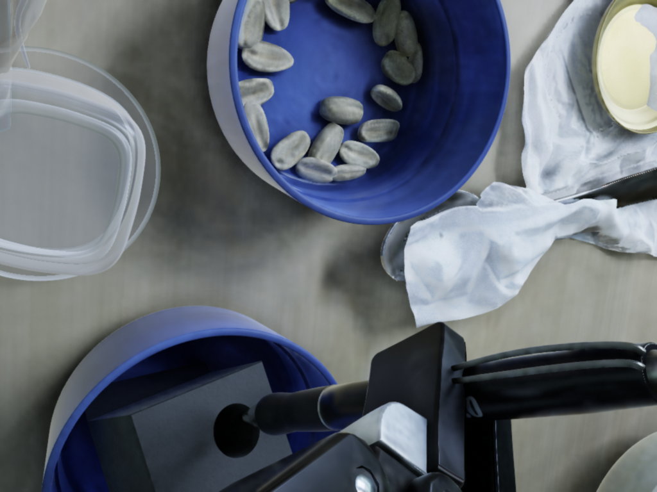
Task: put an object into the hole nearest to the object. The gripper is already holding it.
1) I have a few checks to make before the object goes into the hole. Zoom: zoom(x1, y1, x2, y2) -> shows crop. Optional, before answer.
zoom(140, 310, 320, 490)
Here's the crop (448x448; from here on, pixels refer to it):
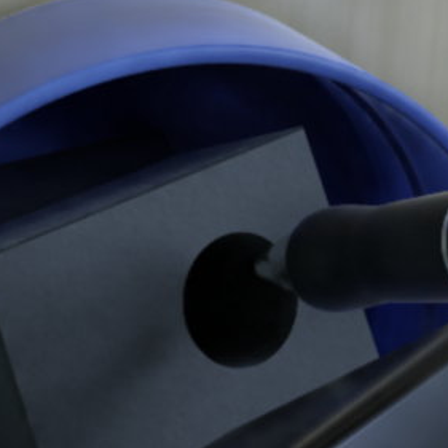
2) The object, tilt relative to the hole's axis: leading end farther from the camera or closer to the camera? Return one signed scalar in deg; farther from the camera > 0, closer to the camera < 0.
1
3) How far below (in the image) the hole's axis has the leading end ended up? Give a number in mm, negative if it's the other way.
-3.8
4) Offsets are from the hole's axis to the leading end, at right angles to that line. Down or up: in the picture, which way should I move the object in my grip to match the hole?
down
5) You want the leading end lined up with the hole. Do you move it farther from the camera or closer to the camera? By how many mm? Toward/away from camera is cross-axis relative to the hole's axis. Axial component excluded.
2.3 mm farther
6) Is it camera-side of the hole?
Yes.
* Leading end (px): (263, 266)
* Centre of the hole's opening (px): (241, 299)
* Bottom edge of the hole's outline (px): (245, 368)
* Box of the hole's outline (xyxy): [183, 232, 297, 368]
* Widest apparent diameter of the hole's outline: 137 px
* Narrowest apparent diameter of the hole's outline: 114 px
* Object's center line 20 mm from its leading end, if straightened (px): (352, 257)
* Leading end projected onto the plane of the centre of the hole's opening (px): (224, 270)
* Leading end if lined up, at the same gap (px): (280, 296)
